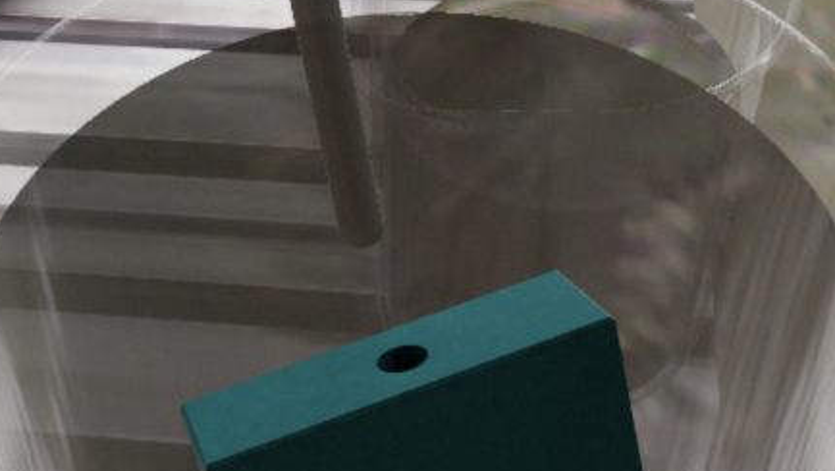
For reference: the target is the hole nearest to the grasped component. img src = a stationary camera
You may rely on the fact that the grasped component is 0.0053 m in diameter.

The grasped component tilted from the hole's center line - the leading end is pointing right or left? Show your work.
Leading end at (365, 246)
20 mm back along its center line: (331, 85)
If it were straight, that would be at (325, 89)
The difference has a component of 7.5 px right
At about 8.87 px/mm, that's 7.5 / 8.87 = 0.8 mm
Its back end leans asin(0.8 / 20) = 2° that way, so its leading end points left
So: left

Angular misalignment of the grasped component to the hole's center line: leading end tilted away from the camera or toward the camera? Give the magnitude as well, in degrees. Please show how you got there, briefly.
Leading end at (365, 246)
20 mm back along its center line: (331, 85)
If it were straight, that would be at (325, 89)
The difference has a component of 2.1 px away from the camera
At about 2.67 px/mm, that's 2.1 / 2.67 = 0.8 mm
Its back end leans asin(0.8 / 20) = 2° that way, so its leading end points toward the camera
So: 2° toward

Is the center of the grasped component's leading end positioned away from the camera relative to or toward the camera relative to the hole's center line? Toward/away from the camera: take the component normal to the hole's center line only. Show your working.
Leading end at (365, 246), hole at (402, 358)
Gap along the axis ≈ 12.2 mm
Pushed straight in, it lands at (387, 336)
Its miss has a component of 25.3 px away from the camera
Scale that way ≈ 3.97 px/mm
Offset = 25.3 / 3.97 = 6.4 mm
So: away
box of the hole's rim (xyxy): [376, 344, 428, 373]
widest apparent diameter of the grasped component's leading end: 40 px
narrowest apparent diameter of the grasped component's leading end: 15 px
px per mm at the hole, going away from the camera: 4.1
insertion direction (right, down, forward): [0.23, 0.89, 0.39]
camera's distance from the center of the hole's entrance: 16.9 cm
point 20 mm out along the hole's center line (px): (363, 205)
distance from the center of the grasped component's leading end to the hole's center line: 6.5 mm
